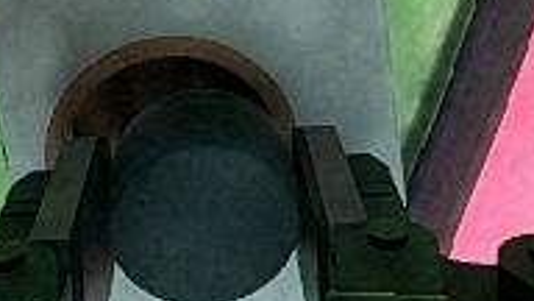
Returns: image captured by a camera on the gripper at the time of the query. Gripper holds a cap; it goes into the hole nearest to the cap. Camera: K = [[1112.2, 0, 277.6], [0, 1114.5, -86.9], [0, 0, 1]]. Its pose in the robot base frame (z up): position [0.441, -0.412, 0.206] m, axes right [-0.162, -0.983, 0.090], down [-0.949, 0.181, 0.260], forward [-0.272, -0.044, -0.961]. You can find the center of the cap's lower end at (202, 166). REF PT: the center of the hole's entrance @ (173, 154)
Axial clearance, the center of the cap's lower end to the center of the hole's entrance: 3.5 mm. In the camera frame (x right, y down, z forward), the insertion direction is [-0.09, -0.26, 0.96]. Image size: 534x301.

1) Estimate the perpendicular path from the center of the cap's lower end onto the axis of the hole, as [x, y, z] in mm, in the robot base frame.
[1.2, 4.6, 0.0]
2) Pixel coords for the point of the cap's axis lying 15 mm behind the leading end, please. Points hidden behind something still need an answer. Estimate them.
(204, 220)
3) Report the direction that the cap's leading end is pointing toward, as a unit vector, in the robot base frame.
[0.08, -0.01, -1.00]
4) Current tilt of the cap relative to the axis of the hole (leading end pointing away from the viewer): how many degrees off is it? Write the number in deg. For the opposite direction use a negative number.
-4.5
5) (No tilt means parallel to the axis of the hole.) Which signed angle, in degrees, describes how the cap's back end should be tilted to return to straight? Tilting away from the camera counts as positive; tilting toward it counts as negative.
-4.5°
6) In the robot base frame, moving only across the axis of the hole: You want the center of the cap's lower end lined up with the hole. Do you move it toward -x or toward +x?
+x
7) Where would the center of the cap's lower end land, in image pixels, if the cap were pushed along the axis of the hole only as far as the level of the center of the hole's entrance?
(201, 155)
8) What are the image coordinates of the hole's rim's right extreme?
(278, 149)
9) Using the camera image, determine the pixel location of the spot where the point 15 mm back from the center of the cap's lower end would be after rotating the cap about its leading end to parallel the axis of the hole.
(204, 213)
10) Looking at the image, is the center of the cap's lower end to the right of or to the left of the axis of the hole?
Right
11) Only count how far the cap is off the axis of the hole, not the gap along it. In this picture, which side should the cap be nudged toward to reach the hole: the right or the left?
It should be nudged toward the left.
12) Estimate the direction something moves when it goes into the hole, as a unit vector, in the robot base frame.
[0.00, 0.00, -1.00]
